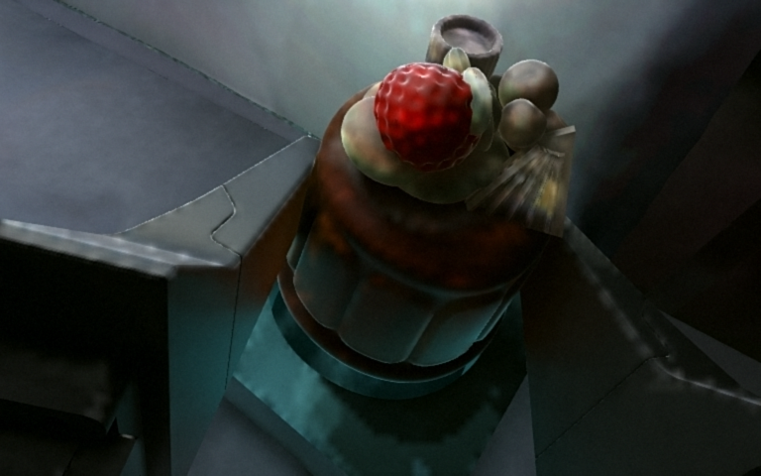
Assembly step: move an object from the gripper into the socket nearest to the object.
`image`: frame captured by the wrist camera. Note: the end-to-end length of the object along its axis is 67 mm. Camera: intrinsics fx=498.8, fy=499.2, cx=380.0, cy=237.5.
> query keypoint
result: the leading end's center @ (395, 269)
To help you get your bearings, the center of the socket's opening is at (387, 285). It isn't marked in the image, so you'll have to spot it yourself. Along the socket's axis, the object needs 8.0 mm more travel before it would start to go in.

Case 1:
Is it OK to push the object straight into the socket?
Not yet. Swing the object's back end 3.9 deg to the left, pivoting on its leading end. Move the object 0.8 mm to the left. Then push it straight in.
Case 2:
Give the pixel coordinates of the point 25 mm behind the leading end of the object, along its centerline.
(423, 216)
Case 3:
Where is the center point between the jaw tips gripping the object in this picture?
(418, 187)
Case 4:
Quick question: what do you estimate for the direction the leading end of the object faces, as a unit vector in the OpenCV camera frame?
[-0.24, 0.55, 0.80]
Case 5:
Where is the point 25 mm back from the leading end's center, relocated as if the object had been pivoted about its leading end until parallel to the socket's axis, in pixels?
(416, 213)
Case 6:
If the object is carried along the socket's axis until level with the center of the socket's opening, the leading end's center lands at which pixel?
(390, 284)
